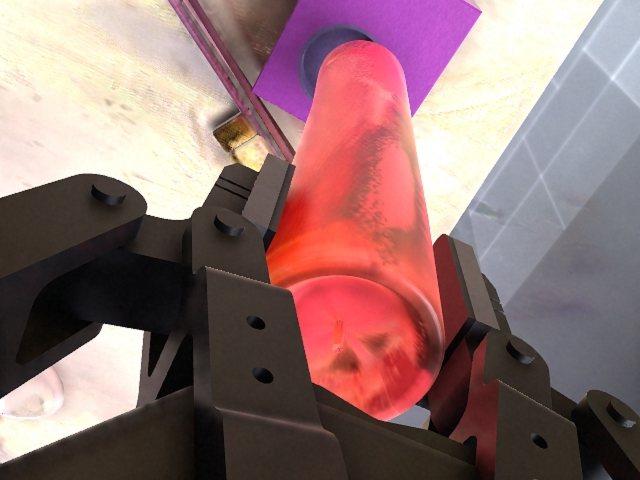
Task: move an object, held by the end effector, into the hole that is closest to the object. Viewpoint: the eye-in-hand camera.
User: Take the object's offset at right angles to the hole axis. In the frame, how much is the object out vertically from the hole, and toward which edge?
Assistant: 0.9 mm, toward the top edge
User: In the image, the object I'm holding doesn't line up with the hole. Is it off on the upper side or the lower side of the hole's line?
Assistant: upper
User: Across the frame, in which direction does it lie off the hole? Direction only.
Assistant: right
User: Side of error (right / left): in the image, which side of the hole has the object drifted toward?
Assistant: Right
